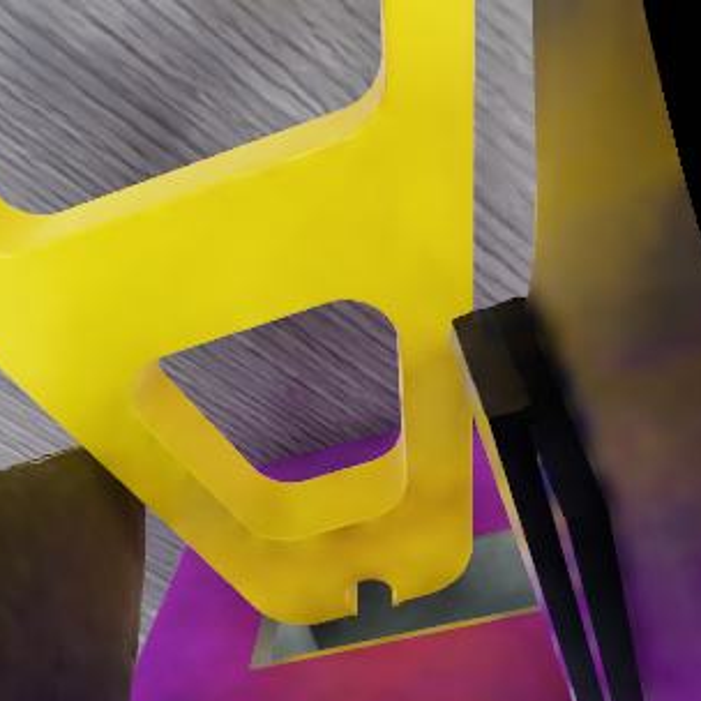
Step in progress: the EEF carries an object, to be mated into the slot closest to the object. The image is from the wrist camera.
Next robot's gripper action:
Tilt the object's rear end 4.4° away from the camera, pivoting on its leading end. Roll it 3.3° clockwise, as seen from its rear end. Move the object 9 mm right and 6 mm toward the camera. Then guide it straight in.
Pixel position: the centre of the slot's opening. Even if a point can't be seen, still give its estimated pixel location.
[436, 585]
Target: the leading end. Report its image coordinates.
[375, 579]
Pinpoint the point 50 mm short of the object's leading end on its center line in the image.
[256, 321]
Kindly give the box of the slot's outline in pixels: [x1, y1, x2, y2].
[269, 513, 618, 661]
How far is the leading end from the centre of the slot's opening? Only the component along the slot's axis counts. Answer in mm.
1 mm
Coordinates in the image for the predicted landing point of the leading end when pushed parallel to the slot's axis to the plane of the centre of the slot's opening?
[376, 583]
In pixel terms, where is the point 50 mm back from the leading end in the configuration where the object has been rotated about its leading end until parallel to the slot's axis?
[264, 308]
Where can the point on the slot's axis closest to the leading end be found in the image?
[435, 581]
